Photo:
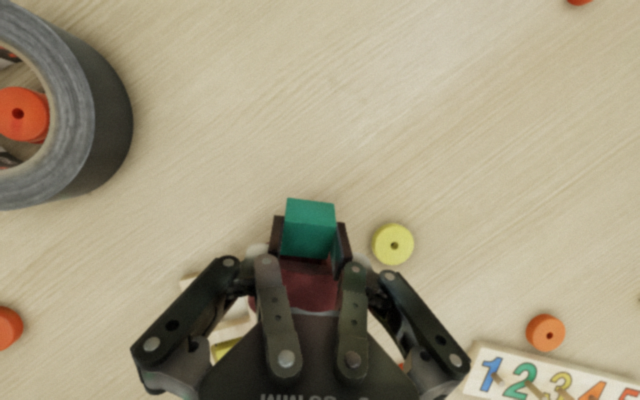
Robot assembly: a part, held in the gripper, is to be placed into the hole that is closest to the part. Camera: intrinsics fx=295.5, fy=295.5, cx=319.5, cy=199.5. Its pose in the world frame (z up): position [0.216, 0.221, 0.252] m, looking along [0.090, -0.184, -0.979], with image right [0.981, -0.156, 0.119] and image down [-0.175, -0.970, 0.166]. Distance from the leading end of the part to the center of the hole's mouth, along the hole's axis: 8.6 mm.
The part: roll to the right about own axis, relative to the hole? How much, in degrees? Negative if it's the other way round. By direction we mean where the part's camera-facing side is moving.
0.0
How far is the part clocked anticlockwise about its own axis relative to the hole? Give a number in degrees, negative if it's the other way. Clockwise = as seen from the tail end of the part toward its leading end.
0.0
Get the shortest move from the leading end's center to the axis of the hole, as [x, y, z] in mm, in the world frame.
[0.2, -0.1, -0.7]
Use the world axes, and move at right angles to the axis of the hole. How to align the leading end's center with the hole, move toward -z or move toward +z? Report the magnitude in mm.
1 mm -z
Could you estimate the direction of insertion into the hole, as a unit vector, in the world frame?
[-0.34, -0.94, 0.00]
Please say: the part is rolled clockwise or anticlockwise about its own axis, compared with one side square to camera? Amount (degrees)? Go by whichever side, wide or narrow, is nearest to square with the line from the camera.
7.5° anticlockwise
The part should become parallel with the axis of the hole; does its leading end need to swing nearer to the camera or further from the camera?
Nearer
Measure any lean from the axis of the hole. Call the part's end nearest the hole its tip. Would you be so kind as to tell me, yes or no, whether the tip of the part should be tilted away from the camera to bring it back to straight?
No
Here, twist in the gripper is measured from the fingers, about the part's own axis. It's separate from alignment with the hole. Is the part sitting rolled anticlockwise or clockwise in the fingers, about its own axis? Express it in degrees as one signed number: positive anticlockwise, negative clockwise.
-0.8
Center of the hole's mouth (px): [301, 255]
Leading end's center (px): [303, 244]
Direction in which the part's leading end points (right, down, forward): [-0.18, 0.79, 0.59]
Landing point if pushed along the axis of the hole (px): [301, 256]
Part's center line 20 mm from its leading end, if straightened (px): [308, 218]
